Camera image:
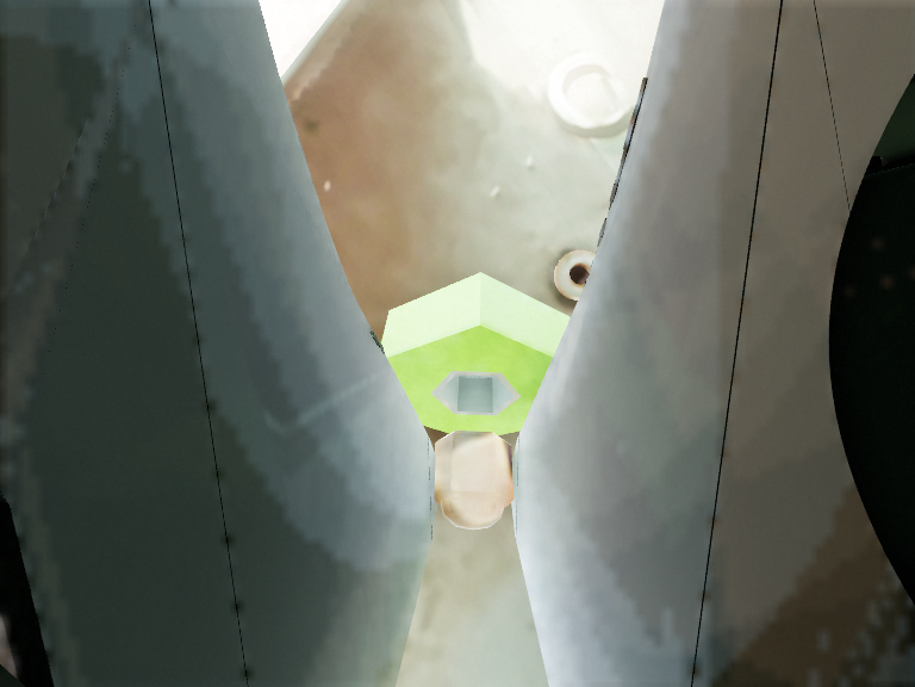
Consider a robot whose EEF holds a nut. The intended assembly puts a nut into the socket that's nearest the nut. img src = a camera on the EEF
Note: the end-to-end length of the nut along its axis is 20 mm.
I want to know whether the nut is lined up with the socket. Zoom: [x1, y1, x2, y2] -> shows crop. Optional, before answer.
[350, 340, 570, 560]
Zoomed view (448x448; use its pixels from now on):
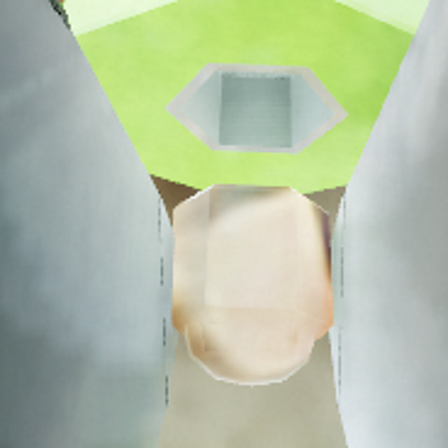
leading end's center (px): (251, 203)
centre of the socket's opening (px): (256, 111)
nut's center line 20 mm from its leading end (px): (248, 379)
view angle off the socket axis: 57.6 degrees

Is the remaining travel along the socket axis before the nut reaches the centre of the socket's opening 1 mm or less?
no
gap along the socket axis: 14 mm
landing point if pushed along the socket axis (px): (254, 111)
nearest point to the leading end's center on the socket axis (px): (253, 204)

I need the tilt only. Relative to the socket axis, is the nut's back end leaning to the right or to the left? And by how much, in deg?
right, 0.4 degrees

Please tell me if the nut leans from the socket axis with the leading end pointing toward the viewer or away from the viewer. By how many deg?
toward, 8.1 degrees

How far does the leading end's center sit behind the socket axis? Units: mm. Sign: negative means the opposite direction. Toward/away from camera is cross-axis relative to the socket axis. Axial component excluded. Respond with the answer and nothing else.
0
